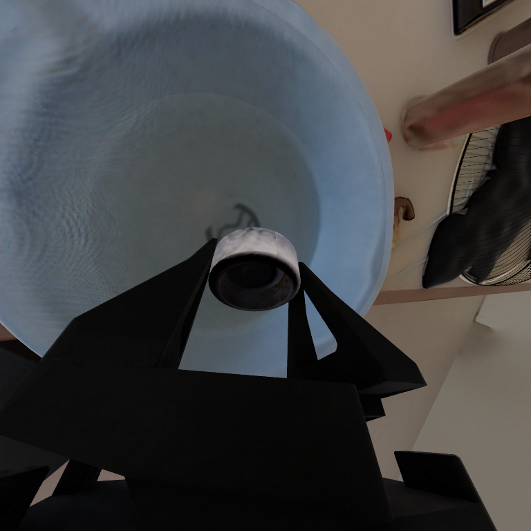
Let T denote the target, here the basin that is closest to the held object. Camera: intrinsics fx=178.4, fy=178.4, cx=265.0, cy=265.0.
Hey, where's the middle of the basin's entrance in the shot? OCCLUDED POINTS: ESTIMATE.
[243, 243]
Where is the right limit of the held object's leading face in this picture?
[295, 267]
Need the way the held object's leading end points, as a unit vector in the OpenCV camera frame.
[-0.03, -0.69, 0.73]
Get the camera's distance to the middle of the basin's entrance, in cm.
13.6 cm
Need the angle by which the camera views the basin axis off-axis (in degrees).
15.1 degrees
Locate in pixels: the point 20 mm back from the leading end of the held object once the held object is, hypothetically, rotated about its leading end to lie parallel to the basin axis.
[264, 273]
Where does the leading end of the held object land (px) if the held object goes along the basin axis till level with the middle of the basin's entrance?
[248, 256]
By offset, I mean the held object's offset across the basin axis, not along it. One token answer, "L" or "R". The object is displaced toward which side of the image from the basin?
R
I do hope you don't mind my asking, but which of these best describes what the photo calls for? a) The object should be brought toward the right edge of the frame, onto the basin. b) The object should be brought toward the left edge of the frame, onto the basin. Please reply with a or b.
b
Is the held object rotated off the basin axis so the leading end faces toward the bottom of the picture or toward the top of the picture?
up
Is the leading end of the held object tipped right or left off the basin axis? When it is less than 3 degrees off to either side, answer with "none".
right
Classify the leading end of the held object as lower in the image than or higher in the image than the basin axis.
lower
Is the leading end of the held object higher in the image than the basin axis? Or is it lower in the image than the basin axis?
lower
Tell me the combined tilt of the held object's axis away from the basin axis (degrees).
30.8 degrees
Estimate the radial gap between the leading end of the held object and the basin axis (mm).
10.9 mm
